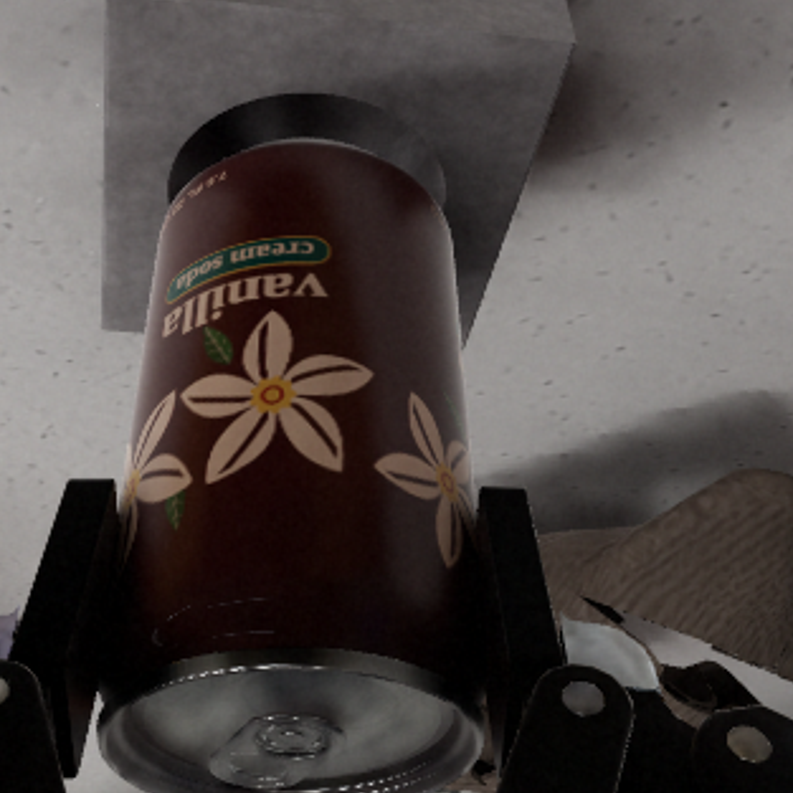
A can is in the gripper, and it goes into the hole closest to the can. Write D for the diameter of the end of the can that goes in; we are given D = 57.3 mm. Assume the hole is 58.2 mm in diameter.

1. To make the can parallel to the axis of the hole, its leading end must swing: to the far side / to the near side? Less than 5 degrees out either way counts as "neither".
neither
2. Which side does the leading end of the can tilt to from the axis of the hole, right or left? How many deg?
Right, 1 degree
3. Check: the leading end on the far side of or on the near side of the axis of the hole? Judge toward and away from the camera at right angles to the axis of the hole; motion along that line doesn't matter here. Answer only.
Near side
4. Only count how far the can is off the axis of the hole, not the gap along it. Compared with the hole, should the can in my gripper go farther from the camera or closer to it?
It should go farther from the camera.
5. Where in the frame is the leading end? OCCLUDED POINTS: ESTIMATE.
(307, 223)
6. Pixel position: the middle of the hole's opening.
(307, 199)
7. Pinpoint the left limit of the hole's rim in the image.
(168, 198)
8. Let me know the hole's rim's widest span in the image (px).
277 px
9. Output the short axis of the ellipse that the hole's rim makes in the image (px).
195 px
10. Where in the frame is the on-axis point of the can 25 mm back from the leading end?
(304, 317)
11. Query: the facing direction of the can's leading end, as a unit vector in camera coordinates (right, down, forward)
[-0.02, -0.71, 0.70]
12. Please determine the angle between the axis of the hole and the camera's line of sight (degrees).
45 degrees
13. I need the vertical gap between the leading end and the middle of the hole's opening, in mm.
11 mm
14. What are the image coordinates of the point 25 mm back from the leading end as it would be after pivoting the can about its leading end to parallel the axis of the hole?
(307, 319)
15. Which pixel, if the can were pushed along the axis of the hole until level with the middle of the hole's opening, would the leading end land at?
(307, 184)
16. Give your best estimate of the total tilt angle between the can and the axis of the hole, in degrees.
2 degrees
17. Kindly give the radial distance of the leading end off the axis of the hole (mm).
4 mm
